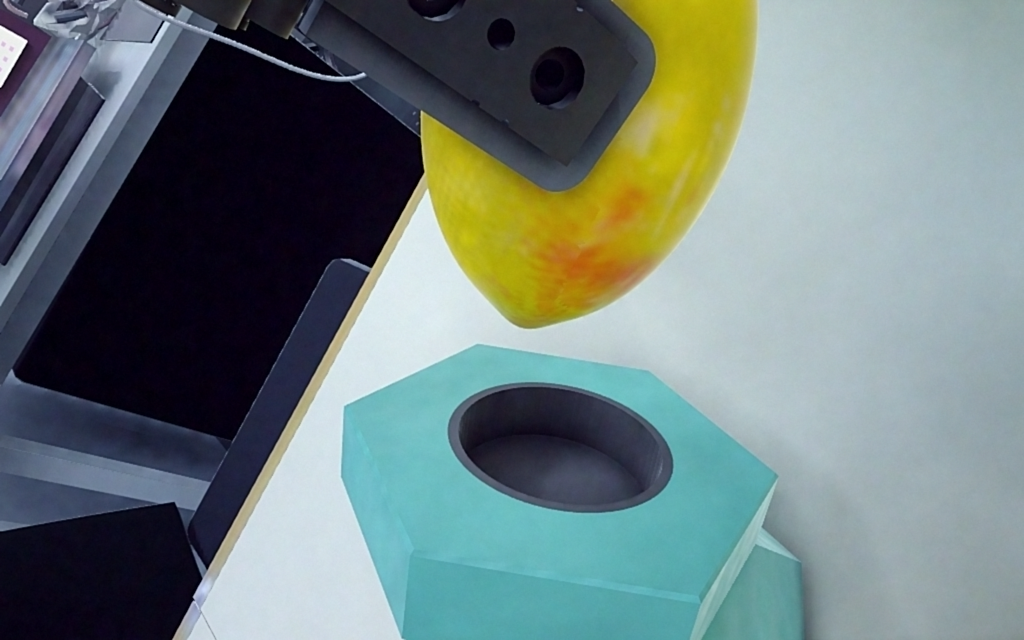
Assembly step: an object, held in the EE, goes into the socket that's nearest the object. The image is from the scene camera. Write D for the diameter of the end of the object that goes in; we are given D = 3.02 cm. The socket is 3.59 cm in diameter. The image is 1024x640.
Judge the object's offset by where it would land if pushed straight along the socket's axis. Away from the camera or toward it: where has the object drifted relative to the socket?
Away from it
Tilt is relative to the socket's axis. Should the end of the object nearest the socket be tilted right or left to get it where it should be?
right
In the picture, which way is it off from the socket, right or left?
left
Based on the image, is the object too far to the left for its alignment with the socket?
Yes
